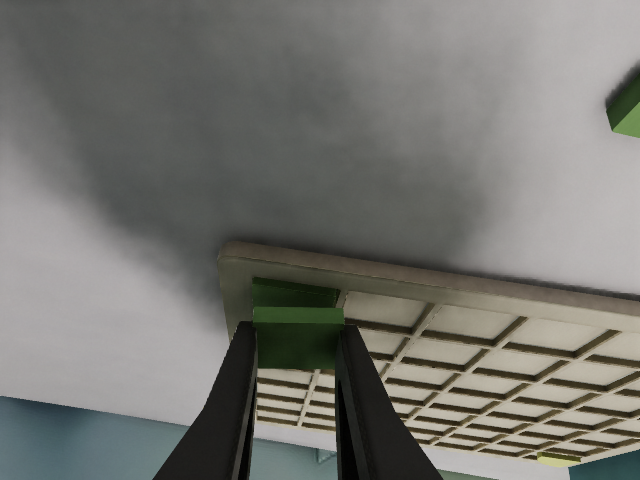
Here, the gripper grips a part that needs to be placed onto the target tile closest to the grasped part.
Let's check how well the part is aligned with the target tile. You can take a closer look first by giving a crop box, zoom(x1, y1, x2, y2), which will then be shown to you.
zoom(220, 230, 390, 400)
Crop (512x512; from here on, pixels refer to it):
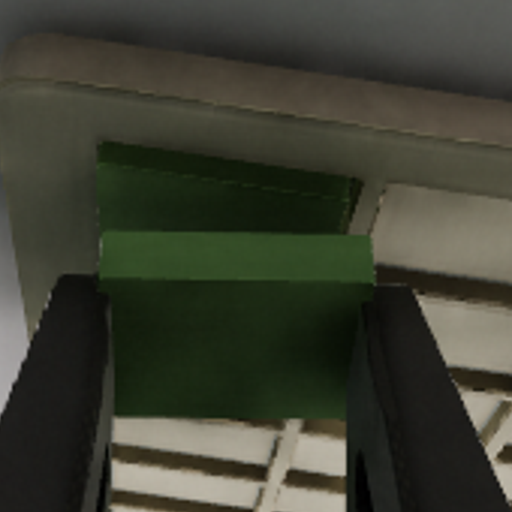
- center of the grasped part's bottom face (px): [234, 306]
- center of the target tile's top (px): [215, 235]
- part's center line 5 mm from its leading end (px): [233, 351]
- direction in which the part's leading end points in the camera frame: [-0.02, -0.72, 0.69]
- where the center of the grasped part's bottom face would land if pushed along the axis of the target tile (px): [247, 218]

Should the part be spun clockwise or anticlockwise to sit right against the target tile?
clockwise

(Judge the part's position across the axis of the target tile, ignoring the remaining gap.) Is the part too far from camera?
No

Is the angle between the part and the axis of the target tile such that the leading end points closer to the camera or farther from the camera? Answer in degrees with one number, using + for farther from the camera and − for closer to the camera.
11.8

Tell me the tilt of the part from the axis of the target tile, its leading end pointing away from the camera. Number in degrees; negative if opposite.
11.8

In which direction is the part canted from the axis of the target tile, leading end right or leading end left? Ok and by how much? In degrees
6.5 degrees left

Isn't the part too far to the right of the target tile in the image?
Yes
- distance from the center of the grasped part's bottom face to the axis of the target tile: 6.1 mm
